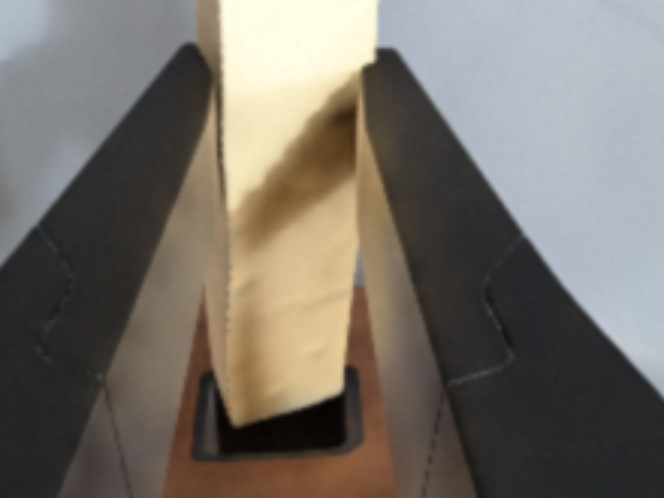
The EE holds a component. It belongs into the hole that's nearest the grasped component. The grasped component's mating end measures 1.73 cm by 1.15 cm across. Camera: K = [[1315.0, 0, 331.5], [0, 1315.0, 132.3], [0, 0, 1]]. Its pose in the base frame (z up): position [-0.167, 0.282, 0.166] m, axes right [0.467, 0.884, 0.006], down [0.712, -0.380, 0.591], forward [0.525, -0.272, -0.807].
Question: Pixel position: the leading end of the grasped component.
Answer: (276, 382)
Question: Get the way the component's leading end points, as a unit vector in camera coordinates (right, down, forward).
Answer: [-0.03, 0.71, 0.70]
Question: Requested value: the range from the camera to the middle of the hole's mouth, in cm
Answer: 18.5 cm
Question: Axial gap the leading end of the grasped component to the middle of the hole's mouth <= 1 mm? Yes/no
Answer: No
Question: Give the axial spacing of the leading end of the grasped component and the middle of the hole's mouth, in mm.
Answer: 5.0 mm
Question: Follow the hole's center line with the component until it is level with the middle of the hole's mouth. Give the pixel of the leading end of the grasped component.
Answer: (277, 407)
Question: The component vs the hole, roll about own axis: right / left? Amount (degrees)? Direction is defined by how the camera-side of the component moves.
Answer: Right, 18 deg
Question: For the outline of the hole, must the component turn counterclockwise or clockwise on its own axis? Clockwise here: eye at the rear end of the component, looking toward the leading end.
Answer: Clockwise
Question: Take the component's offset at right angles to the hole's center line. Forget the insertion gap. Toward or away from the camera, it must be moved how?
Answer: Toward the camera
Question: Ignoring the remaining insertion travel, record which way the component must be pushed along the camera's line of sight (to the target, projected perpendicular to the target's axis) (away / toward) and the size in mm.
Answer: Toward, 0.8 mm
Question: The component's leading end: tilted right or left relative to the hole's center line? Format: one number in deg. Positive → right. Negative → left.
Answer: -1
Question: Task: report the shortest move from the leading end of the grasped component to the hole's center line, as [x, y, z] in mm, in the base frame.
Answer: [0.0, 0.0, 0.8]
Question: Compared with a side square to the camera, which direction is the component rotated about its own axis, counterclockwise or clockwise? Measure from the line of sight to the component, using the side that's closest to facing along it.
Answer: Counterclockwise
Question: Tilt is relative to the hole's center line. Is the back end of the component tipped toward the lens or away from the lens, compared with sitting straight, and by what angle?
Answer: Toward the lens, 9°
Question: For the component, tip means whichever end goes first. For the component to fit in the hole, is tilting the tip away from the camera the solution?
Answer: No
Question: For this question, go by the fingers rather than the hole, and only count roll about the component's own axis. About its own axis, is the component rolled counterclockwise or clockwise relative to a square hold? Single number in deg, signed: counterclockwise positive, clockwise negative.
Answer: +21
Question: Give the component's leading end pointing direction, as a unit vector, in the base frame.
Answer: [0.86, -0.48, -0.15]
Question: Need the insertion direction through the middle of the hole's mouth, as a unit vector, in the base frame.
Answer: [0.89, -0.46, 0.00]
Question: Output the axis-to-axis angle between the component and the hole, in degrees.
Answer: 9 deg
